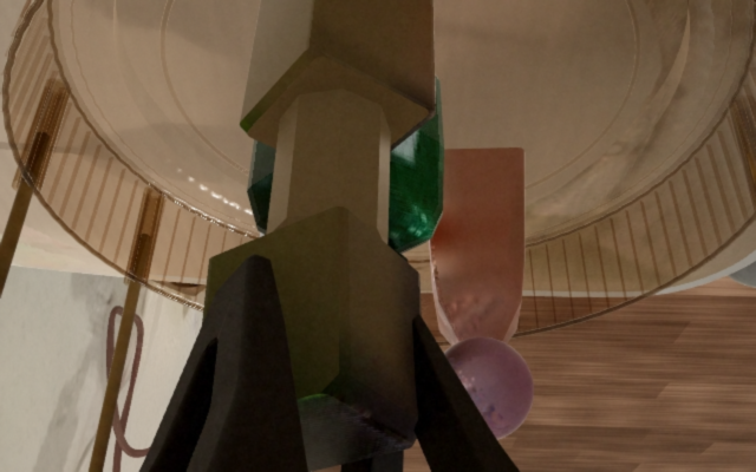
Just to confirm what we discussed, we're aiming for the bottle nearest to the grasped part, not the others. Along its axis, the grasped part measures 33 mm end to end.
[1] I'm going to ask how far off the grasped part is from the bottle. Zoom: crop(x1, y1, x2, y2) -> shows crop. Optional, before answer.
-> crop(150, 102, 520, 472)
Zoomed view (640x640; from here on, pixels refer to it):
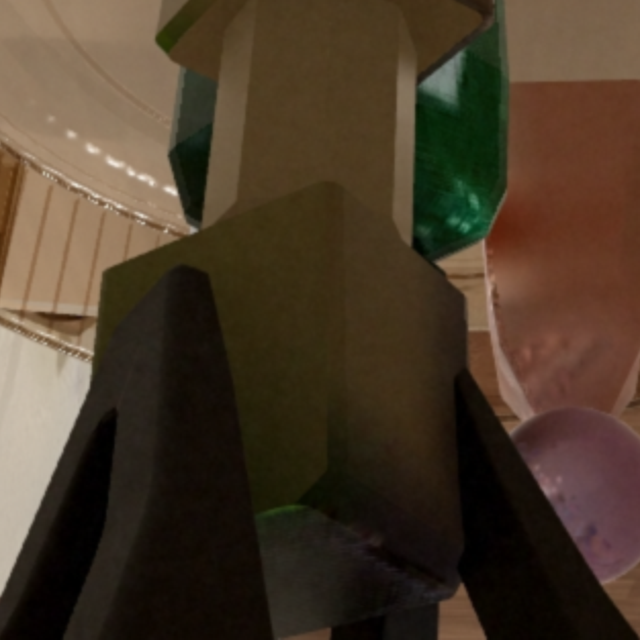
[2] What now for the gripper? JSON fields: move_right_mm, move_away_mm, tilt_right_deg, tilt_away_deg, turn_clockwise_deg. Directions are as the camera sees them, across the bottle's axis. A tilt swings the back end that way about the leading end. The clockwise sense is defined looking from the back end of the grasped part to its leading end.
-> {"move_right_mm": 1.8, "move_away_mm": 0.0, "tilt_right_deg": -2, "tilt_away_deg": 4, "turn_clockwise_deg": 0}
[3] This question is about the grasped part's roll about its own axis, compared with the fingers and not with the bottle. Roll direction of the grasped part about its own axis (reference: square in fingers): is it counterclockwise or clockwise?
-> Clockwise
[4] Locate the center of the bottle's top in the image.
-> [306, 248]
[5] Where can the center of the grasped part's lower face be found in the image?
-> [287, 288]
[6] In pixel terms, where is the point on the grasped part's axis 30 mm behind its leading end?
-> [275, 547]
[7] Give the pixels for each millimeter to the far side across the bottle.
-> 4.6
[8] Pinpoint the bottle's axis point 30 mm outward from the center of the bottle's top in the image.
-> [287, 505]
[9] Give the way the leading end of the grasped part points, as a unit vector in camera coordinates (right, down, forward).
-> [-0.01, -0.81, 0.58]
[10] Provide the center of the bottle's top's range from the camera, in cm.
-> 15.4 cm
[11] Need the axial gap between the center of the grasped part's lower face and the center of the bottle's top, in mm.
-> 5 mm
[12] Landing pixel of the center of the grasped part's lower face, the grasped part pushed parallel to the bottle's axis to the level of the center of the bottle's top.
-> [290, 247]
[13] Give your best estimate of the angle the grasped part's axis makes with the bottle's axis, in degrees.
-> 5 deg
